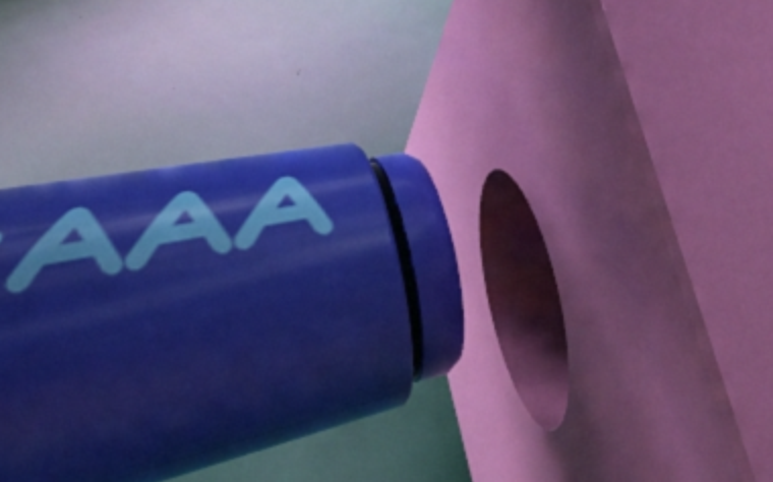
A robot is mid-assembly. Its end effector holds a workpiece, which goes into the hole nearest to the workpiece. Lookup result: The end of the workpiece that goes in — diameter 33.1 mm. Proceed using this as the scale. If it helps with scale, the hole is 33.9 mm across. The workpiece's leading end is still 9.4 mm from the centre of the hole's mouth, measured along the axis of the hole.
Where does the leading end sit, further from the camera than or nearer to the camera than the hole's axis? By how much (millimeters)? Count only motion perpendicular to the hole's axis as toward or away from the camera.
Nearer, 2.2 mm
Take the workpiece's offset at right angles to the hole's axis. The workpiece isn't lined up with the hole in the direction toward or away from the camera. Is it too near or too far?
Too near
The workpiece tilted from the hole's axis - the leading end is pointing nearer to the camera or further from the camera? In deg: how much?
Further, 1°
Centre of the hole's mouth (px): (519, 298)
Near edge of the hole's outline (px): (558, 293)
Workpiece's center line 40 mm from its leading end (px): (81, 337)
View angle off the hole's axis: 75°
